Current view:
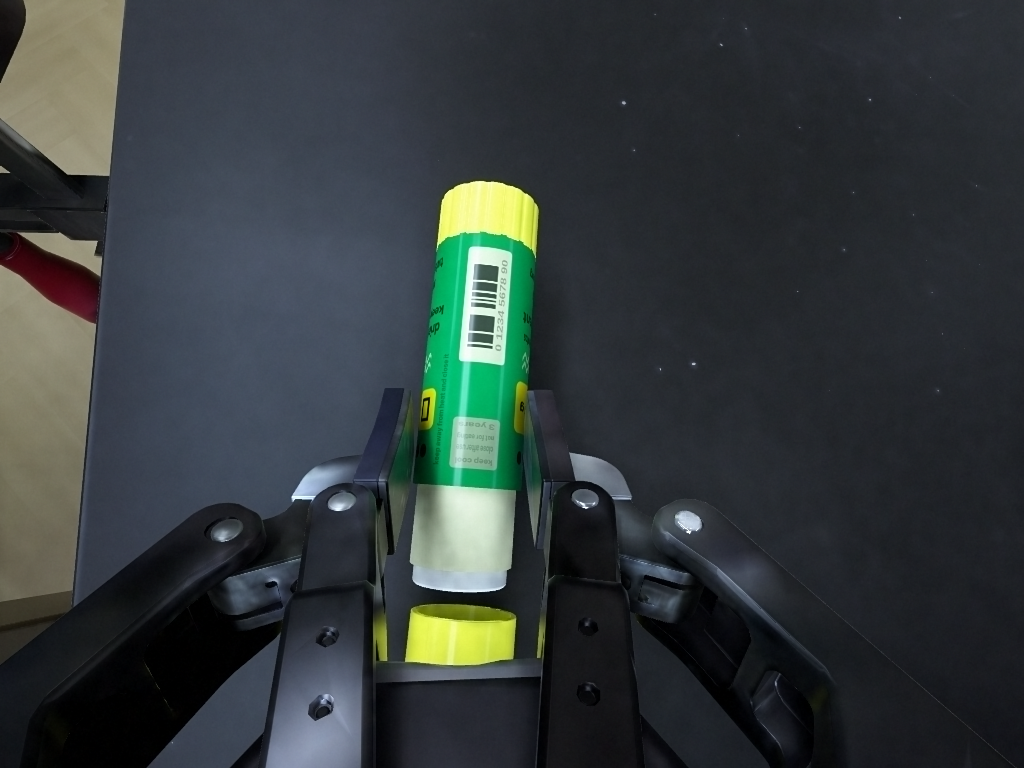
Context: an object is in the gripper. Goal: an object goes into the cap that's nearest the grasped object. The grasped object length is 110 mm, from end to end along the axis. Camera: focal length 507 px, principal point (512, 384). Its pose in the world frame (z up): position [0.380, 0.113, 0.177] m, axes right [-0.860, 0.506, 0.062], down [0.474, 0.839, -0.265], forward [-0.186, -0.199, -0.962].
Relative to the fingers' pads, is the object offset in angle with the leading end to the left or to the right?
left
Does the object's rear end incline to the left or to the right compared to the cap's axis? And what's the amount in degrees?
left, 0.8°
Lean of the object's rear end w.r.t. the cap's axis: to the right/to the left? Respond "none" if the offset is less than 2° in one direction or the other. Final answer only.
none
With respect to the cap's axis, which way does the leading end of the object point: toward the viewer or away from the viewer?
away
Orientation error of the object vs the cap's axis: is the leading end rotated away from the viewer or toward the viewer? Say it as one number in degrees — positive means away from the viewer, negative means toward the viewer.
4.2
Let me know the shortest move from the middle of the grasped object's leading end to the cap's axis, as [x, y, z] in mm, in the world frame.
[-1.3, 1.1, -16.8]
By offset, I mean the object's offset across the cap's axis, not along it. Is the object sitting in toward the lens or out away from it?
in
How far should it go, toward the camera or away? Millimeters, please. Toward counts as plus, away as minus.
-16.8 mm
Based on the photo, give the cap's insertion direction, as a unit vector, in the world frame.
[0.57, 0.82, 0.01]
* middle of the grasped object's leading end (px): (459, 583)
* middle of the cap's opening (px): (464, 612)
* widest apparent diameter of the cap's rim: 94 px
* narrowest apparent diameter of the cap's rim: 15 px
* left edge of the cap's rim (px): (416, 608)
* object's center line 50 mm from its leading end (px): (474, 398)
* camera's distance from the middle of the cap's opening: 16.3 cm
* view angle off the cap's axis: 81.7°
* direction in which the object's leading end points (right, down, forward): [-0.07, 0.98, -0.21]
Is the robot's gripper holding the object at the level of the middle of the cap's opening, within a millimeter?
no
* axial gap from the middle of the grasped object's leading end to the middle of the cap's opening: 9.4 mm
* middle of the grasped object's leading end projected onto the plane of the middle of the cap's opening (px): (455, 621)
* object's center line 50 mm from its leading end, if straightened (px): (476, 401)
